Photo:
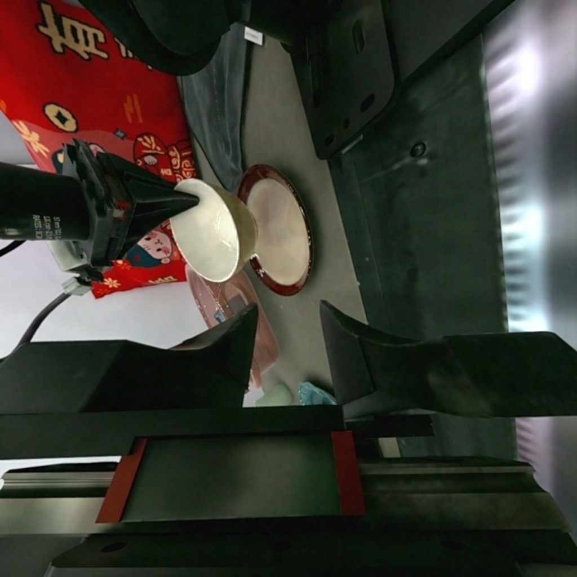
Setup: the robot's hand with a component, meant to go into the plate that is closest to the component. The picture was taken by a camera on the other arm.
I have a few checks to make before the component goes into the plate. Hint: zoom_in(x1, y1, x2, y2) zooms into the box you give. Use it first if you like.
zoom_in(100, 60, 430, 390)
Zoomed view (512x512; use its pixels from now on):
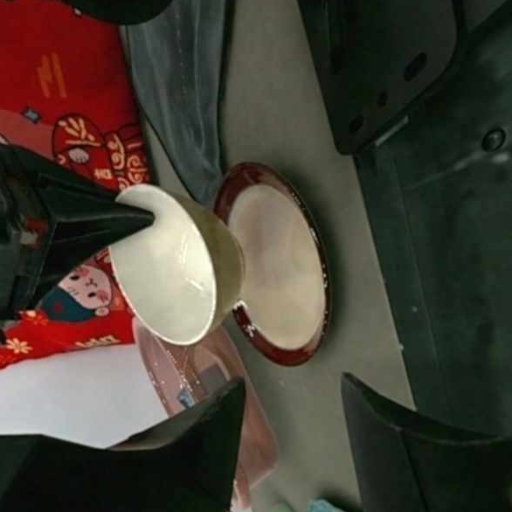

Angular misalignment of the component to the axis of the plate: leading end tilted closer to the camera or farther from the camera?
Farther

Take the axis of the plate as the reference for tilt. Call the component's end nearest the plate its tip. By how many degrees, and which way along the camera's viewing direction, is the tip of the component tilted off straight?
22° away from the camera

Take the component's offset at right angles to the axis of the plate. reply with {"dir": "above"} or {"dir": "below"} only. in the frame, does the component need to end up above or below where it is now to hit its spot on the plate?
{"dir": "below"}

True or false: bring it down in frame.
True

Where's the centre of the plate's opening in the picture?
[257, 279]

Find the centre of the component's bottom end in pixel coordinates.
[216, 262]

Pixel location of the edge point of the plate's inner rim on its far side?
[221, 285]

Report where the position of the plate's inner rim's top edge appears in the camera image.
[230, 173]

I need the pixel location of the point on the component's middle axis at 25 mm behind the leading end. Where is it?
[197, 266]

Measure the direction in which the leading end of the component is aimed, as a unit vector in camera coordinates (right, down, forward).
[0.48, -0.40, 0.78]

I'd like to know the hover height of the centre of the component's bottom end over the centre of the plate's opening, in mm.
38.7

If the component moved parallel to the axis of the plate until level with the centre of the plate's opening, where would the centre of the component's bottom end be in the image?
[250, 255]
